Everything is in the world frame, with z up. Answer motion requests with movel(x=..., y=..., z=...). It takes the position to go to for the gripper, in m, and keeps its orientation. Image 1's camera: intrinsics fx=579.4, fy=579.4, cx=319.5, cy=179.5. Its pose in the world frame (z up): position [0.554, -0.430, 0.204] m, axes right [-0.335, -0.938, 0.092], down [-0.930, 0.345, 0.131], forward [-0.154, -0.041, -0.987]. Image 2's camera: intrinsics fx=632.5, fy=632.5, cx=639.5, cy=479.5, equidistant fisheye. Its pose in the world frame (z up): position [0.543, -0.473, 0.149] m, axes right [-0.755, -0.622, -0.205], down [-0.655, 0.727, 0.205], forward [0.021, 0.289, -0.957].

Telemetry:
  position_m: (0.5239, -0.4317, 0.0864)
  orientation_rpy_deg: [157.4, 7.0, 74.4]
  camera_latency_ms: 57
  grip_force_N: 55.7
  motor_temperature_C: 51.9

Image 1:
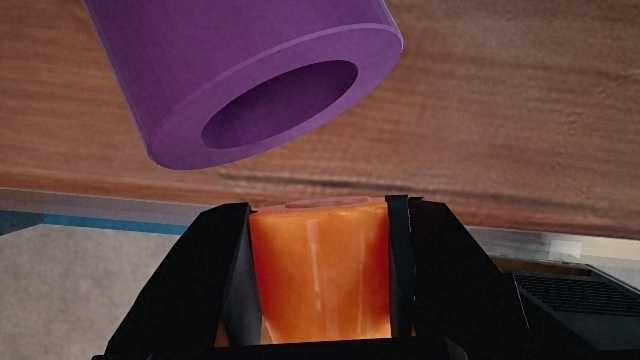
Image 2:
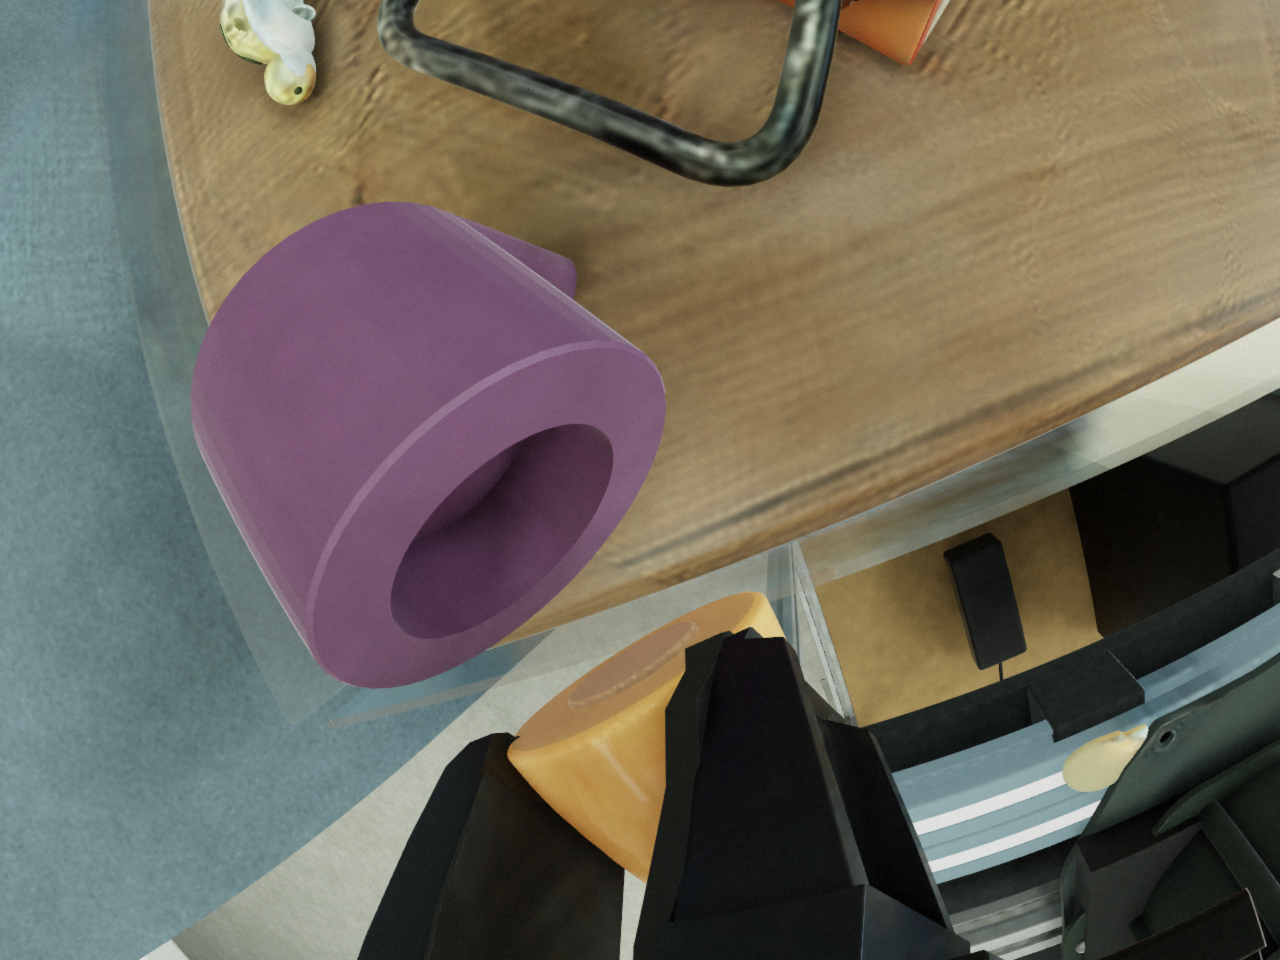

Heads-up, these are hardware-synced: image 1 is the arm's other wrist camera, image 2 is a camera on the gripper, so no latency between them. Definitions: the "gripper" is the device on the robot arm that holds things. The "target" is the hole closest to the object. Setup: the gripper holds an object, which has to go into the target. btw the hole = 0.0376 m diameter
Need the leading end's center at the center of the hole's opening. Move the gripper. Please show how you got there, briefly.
Now at (0.5239, -0.4317, 0.0864)
Move by (0.0212, 0.0015, -0.0069)
x: 0.5239 + 0.0212 = 0.5451
y: -0.4317 + 0.0015 = -0.4302
z: 0.0864 - 0.0069 = 0.0795
So: movel(x=0.5451, y=-0.4302, z=0.0795)
